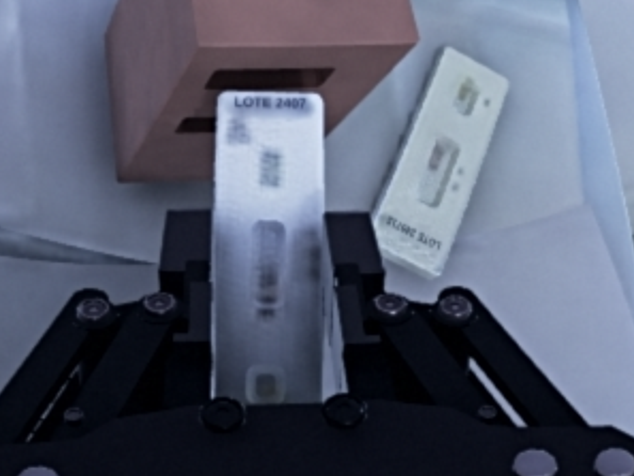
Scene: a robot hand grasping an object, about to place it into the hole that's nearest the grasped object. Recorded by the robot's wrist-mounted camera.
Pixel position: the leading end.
(270, 95)
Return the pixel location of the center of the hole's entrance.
(269, 78)
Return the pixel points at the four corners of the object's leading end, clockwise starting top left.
(218, 89), (322, 92), (320, 100), (218, 98)
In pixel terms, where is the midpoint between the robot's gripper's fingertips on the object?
(267, 237)
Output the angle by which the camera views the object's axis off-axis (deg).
69
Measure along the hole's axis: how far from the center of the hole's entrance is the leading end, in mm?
5 mm
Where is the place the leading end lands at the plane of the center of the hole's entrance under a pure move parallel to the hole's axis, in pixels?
(265, 70)
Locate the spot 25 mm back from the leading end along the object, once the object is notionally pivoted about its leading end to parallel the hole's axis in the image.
(290, 217)
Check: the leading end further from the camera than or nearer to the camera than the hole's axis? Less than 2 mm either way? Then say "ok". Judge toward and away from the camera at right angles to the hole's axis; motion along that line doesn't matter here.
Nearer
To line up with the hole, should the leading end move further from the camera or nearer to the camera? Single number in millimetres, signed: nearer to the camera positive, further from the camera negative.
-5
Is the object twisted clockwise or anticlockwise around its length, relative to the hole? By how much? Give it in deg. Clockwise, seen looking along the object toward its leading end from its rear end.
16° anticlockwise
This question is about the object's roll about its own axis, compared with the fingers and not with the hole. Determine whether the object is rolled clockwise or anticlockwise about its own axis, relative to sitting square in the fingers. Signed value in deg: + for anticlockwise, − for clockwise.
1
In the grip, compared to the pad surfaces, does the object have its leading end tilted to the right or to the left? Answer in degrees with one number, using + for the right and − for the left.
1
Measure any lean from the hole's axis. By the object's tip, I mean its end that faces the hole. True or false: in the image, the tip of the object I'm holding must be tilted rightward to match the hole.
False
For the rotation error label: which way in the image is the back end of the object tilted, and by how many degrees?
Left, 10°
